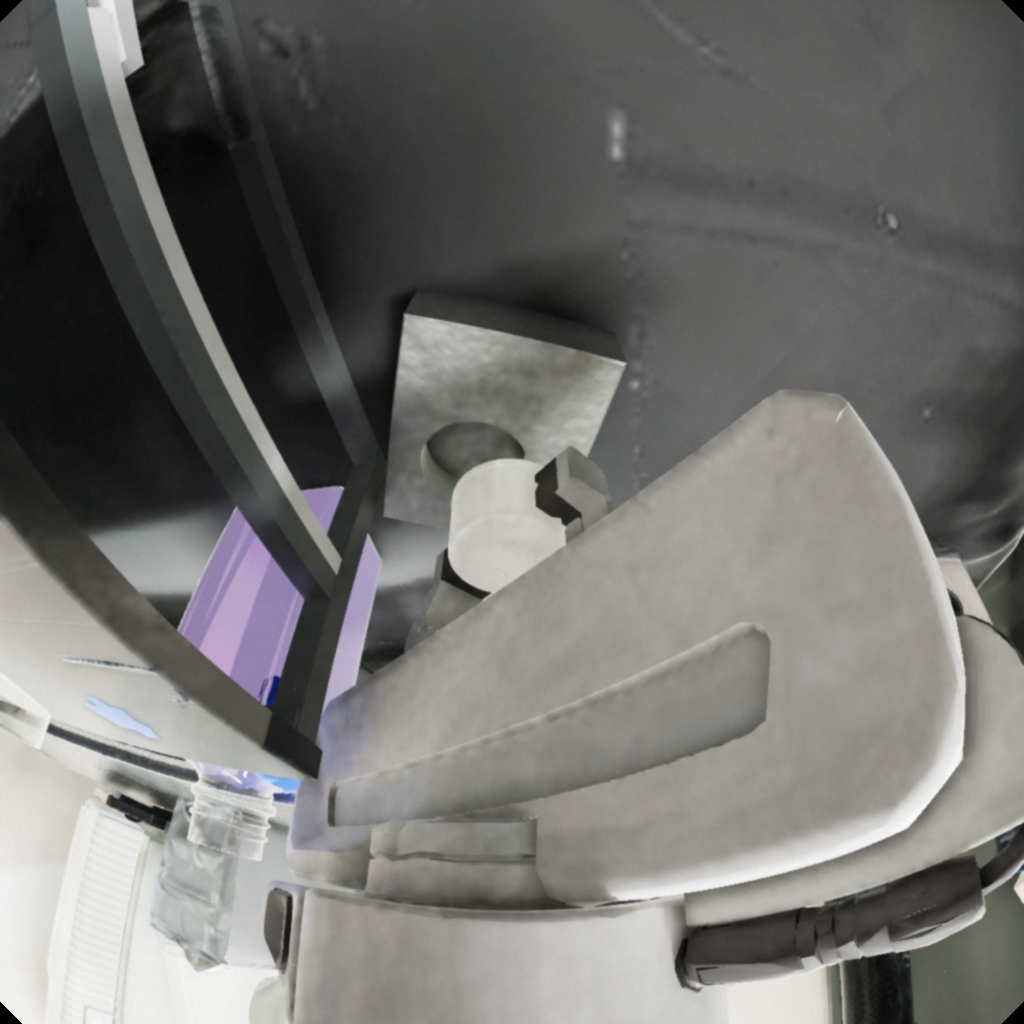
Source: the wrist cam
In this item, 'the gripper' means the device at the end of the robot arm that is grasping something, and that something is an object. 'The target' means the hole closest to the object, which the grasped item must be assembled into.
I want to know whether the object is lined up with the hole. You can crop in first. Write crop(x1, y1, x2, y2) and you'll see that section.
crop(360, 290, 690, 620)
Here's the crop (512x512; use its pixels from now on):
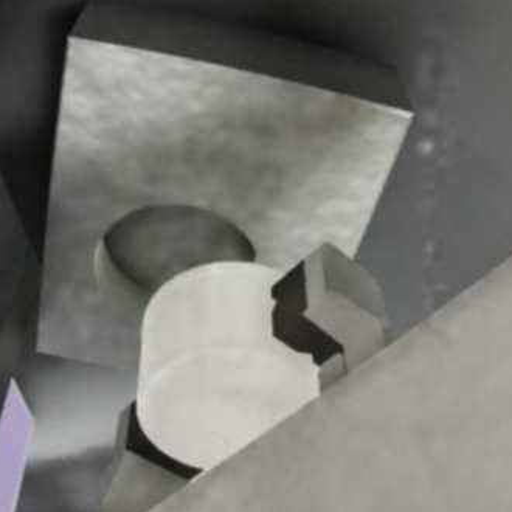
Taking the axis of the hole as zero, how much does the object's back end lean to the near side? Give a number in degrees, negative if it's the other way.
0
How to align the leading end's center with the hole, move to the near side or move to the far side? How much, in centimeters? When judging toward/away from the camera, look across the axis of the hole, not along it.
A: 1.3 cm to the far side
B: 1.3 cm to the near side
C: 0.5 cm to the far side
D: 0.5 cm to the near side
A
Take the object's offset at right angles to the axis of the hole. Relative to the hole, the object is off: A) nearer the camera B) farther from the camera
A
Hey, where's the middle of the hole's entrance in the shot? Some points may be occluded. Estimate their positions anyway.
[176, 272]
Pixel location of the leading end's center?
[233, 331]
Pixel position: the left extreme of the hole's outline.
[93, 266]
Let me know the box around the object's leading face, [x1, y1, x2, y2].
[143, 260, 323, 391]
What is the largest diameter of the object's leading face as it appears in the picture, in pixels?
180
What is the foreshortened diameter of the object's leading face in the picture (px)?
131
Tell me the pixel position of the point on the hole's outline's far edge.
[173, 332]
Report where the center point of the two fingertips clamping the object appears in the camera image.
[239, 342]
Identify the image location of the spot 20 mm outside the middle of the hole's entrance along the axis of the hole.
[169, 322]
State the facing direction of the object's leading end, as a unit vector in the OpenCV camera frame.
[0.01, -0.70, 0.71]
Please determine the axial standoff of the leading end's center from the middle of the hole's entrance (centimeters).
3.5
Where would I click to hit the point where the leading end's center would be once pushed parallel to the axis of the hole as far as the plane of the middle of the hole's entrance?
[236, 238]
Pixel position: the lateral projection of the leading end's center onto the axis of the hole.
[164, 366]
